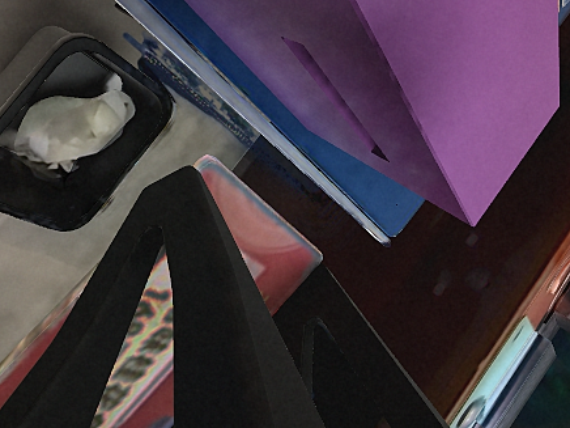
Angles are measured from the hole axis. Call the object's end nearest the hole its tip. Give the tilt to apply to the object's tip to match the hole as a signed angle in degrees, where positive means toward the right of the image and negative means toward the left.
-6°
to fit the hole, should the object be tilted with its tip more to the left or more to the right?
left
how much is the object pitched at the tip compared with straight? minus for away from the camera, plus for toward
-2°
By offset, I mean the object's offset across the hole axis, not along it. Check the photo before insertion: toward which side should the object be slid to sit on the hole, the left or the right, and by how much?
The left, 1.8 mm
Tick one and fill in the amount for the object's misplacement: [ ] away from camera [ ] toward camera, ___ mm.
Toward camera, 2.6 mm
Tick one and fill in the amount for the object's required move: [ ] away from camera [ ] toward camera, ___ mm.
Away from camera, 2.6 mm
